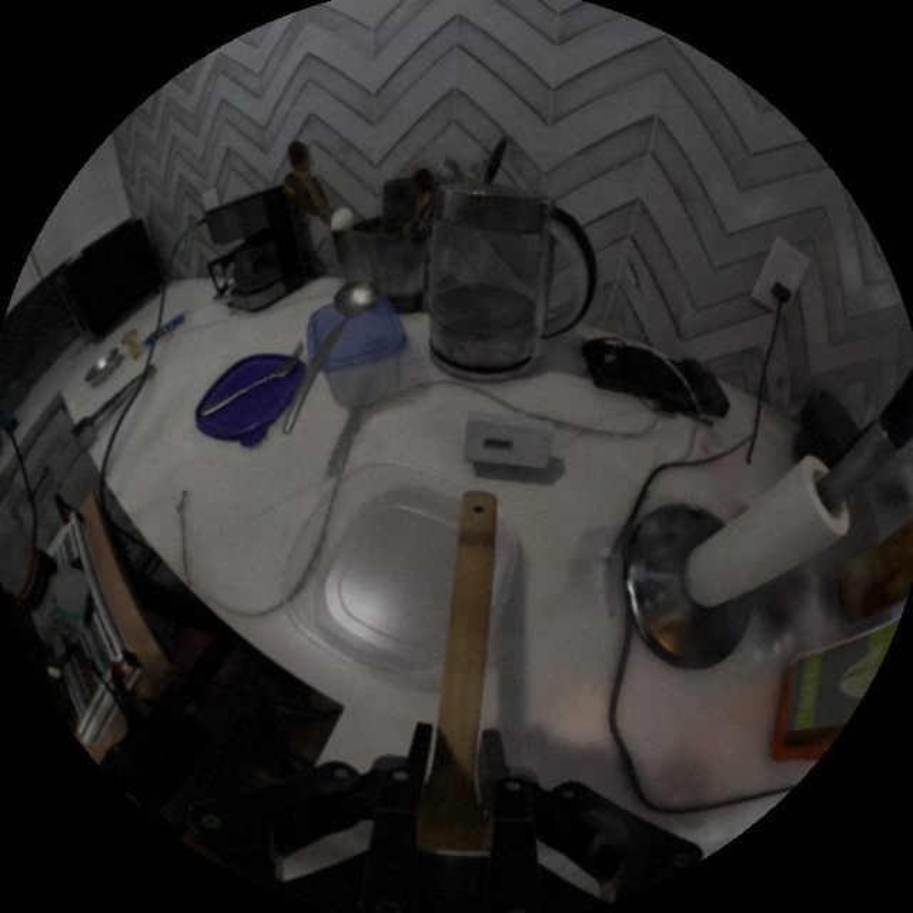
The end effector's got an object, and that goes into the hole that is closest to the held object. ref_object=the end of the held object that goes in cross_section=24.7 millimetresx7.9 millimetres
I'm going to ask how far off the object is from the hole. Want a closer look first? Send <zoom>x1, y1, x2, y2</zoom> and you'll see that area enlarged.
<zoom>370, 380, 600, 610</zoom>
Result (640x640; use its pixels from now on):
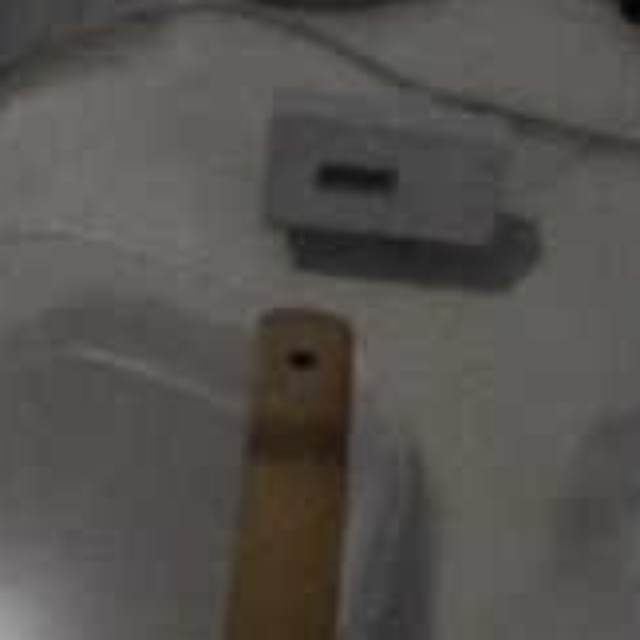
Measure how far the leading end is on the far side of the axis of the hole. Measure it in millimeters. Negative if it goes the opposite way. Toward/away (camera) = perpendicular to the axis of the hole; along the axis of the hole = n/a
5.2
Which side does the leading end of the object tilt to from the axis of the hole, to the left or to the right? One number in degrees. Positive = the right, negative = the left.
0.6
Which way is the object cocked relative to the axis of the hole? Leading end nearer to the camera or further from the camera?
nearer
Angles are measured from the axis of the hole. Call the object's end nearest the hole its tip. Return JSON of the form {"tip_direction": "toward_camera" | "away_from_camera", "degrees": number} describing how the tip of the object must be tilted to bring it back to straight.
{"tip_direction": "away_from_camera", "degrees": 12.2}
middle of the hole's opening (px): (356, 181)
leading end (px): (306, 316)
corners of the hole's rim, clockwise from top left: (318, 162), (399, 172), (394, 199), (315, 189)
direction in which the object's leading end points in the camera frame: [0.11, -0.64, 0.76]
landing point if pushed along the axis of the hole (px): (315, 194)
